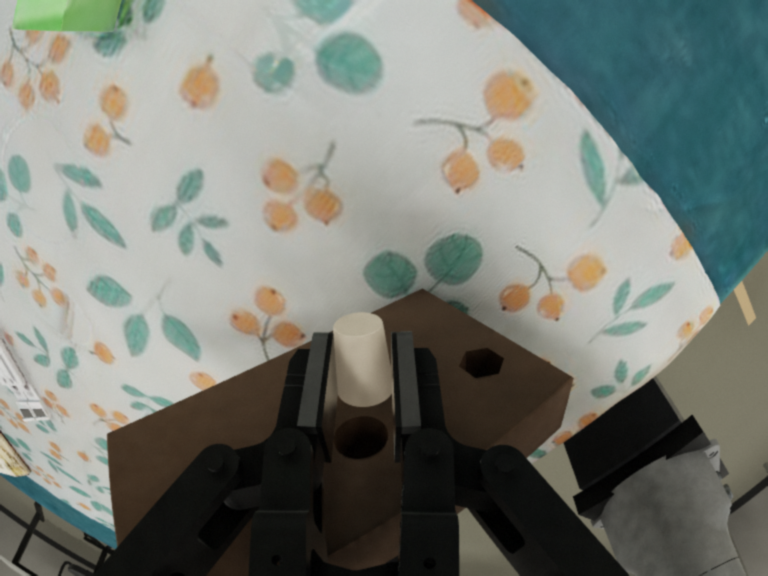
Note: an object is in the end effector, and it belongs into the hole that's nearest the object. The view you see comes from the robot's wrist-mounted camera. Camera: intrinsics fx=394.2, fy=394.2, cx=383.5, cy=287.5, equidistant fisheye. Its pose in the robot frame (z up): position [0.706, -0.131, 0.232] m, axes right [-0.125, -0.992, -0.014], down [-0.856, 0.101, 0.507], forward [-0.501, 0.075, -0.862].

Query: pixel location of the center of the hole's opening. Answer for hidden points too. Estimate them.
(360, 436)
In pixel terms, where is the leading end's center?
(365, 388)
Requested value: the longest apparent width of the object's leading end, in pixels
57
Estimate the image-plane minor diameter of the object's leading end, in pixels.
36
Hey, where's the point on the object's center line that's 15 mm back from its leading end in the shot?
(361, 354)
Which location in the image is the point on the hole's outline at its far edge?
(356, 417)
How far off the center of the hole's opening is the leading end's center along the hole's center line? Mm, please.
27.0 mm
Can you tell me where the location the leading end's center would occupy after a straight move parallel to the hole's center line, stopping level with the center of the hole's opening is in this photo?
(376, 435)
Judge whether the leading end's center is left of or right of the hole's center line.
right
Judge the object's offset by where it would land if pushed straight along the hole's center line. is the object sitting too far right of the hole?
yes
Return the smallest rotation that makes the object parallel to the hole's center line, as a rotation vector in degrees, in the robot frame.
[0, -5, 3]
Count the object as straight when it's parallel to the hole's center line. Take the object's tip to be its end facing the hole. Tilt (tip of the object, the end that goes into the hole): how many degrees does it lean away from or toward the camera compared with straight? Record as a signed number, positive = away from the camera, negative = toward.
-4°
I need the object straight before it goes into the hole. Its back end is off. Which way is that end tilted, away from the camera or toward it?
Away from the camera.
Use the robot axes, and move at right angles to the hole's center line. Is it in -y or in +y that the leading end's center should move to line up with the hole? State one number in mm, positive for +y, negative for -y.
6.2
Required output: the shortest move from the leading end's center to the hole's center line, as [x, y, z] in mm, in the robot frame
[0.0, 6.2, 0.2]
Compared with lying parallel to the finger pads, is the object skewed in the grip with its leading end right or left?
right
